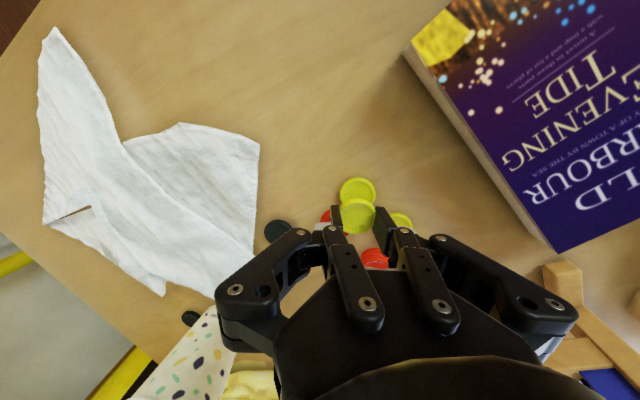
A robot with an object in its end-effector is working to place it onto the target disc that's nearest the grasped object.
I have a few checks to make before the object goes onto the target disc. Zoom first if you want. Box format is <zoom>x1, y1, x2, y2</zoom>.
<zoom>310, 140, 410, 240</zoom>
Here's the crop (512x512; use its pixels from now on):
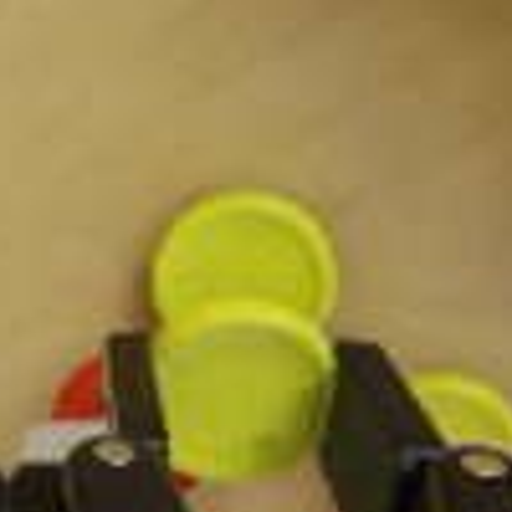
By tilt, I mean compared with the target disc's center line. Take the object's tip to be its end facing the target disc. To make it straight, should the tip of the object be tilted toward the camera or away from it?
The tip should be tilted 6.2° away from the camera.
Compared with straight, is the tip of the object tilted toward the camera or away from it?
The tip is tilted 6.2° toward the camera.
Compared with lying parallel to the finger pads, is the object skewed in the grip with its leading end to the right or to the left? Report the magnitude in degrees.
Can't tell exactly from this view: probably between 9.0° left and 24.0° right. I'd look again from closer, or from another side.
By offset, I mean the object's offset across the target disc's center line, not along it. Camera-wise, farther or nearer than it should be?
Farther
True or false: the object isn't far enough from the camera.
False
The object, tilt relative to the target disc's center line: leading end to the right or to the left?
left
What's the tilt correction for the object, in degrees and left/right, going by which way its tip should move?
6.5° right
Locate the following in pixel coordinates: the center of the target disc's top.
x=242, y=287
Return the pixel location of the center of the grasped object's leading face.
x=233, y=383
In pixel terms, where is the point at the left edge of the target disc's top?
x=150, y=289
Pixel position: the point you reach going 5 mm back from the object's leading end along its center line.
x=237, y=402
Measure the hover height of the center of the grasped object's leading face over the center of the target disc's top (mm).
22.4 mm
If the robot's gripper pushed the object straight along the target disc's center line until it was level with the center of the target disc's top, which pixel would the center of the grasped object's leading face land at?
x=232, y=322
